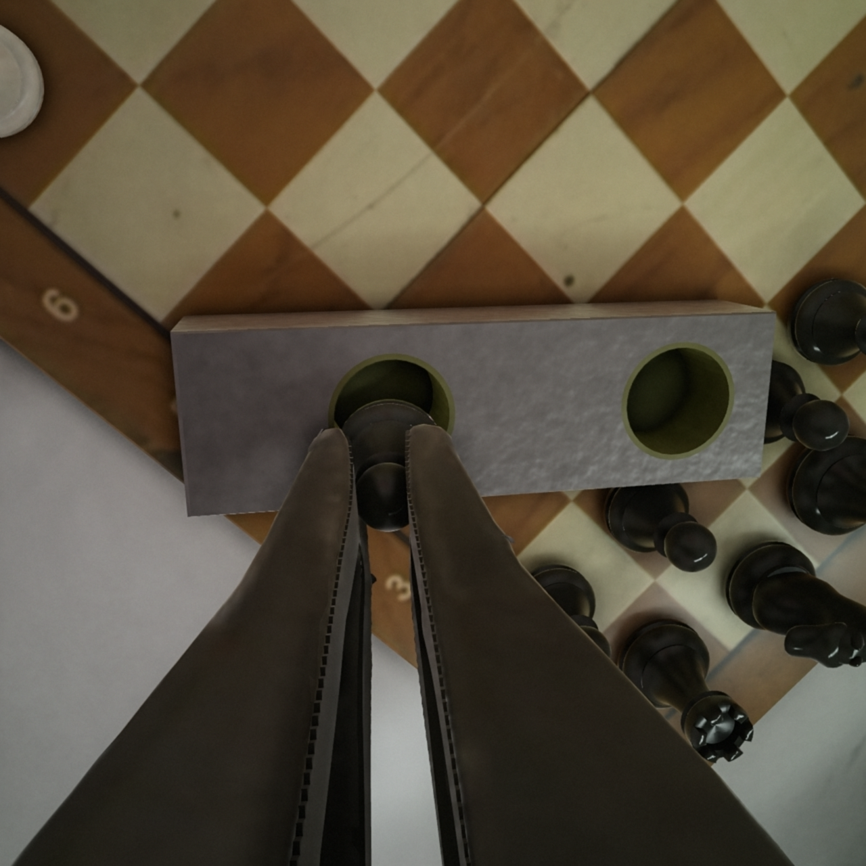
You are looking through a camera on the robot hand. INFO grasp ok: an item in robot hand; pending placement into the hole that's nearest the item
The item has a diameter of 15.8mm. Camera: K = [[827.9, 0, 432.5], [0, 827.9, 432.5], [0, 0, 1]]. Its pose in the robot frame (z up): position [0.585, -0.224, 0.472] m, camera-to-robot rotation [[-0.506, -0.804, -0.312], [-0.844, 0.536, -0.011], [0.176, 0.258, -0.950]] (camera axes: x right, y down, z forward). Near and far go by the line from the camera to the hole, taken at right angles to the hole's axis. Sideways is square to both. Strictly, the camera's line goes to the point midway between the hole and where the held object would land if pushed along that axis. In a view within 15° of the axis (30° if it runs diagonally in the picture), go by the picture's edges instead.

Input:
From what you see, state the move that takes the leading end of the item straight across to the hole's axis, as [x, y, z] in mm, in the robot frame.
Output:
[2.7, -2.8, 0.0]

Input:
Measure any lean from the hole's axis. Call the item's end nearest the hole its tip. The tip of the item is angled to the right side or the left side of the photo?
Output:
It is angled to the right side.

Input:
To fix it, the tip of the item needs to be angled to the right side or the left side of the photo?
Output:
It needs to be angled to the left side.

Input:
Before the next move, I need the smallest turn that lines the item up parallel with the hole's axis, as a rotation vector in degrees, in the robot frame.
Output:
[7, -4, 0]

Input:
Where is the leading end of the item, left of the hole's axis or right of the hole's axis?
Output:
Left

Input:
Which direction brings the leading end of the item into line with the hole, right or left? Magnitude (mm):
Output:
3 mm right

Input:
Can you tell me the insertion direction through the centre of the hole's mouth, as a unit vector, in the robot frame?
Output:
[0.00, 0.00, -1.00]

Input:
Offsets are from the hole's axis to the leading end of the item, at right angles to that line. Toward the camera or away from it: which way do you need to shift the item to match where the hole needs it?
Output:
Toward

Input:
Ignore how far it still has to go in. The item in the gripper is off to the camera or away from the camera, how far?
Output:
Away from the camera, 3 mm.

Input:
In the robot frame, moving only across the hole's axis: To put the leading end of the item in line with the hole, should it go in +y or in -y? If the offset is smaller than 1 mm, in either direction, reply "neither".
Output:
-y

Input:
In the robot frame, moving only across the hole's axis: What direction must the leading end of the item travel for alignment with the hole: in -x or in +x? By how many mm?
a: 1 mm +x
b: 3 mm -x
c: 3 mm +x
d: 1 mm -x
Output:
c

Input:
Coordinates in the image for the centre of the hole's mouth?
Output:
(392, 417)

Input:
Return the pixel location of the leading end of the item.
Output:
(390, 450)

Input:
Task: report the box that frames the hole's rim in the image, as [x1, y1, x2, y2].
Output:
[334, 359, 449, 472]

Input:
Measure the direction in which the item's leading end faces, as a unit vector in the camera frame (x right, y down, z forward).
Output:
[-0.03, -0.27, 0.96]

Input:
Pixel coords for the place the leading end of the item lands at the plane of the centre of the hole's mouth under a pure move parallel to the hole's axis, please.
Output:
(386, 441)

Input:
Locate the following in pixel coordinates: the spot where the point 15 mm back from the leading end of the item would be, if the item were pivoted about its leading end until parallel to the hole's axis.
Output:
(404, 482)
